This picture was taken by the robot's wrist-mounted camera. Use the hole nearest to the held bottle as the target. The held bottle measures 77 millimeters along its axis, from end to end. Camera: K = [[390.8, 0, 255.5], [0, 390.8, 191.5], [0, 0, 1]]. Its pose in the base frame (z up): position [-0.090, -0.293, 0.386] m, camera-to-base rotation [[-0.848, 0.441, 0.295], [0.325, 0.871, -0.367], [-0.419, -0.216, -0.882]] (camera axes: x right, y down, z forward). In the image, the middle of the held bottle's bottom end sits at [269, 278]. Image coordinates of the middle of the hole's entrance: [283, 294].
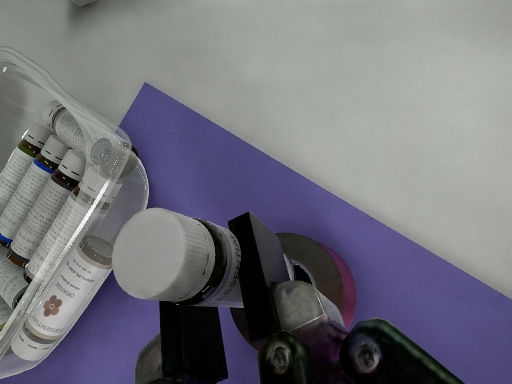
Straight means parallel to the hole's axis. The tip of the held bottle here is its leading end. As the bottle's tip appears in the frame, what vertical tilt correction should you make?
Tip tilted up
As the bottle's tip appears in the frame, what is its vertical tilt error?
Tip tilted down
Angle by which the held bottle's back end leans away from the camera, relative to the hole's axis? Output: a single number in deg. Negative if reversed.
-1.1
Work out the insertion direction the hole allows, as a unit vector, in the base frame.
[0.00, 0.00, -1.00]
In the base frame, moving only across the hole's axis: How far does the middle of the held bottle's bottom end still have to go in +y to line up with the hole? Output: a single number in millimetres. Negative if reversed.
7
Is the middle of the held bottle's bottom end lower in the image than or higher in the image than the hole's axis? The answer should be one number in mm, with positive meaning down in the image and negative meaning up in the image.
-7
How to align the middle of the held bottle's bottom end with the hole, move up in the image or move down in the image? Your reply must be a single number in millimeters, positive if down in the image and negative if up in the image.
7
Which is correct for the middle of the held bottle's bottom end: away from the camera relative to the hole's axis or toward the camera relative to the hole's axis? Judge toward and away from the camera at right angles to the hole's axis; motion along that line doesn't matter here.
Away
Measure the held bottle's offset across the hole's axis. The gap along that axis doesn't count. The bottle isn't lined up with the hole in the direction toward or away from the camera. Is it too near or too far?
Too far
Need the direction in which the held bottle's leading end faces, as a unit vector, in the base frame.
[0.04, 0.05, -1.00]
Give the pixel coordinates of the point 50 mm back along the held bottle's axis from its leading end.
[205, 264]
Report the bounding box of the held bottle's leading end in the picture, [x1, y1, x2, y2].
[243, 249, 296, 307]
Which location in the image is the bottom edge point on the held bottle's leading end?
[268, 308]
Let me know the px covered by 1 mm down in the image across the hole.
2.5
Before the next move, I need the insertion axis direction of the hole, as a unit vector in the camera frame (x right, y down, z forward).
[0.42, 0.22, 0.88]
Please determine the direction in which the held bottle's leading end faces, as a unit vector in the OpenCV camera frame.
[0.40, 0.27, 0.88]
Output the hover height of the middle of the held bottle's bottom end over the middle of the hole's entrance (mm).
8 mm
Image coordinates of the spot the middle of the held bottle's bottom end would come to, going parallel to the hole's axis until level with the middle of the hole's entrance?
[276, 278]
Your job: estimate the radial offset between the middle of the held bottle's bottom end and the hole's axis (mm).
7 mm
